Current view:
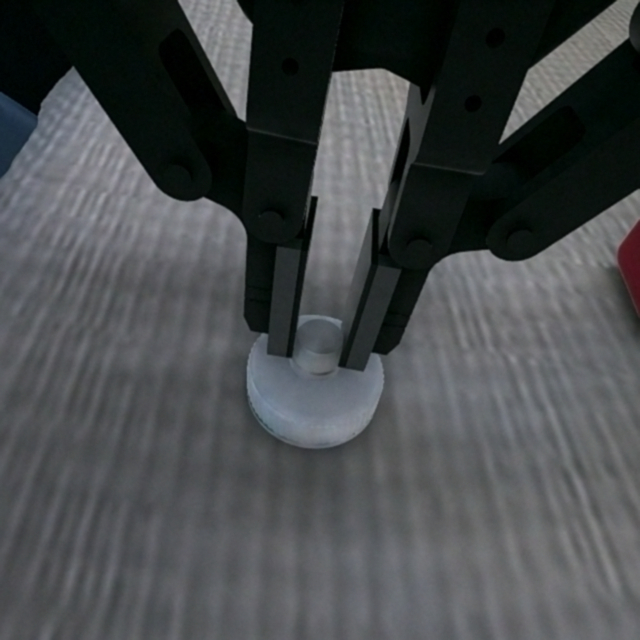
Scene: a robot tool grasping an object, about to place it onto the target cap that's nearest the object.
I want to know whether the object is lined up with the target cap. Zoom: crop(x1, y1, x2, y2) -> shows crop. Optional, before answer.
crop(210, 200, 480, 470)
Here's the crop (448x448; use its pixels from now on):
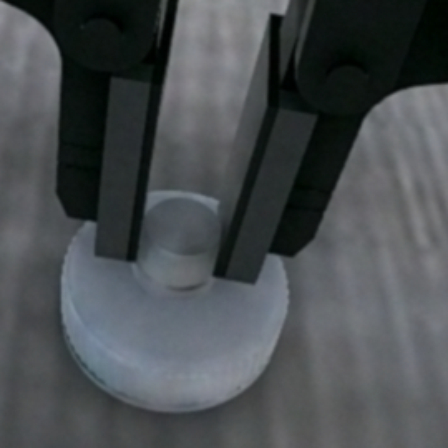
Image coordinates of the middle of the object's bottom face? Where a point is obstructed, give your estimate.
(174, 266)
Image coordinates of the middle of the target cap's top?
(177, 271)
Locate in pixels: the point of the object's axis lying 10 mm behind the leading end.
(182, 227)
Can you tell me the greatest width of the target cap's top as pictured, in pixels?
224 px
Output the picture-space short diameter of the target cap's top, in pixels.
181 px
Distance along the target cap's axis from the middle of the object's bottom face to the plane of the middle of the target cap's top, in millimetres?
1.2 mm
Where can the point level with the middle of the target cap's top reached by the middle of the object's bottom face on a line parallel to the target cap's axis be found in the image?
(173, 270)
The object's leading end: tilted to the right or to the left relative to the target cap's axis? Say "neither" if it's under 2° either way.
neither
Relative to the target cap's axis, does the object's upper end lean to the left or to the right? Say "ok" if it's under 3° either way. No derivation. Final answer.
ok
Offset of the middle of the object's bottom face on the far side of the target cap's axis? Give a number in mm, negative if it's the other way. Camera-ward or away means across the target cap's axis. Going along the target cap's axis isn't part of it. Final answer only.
0.1
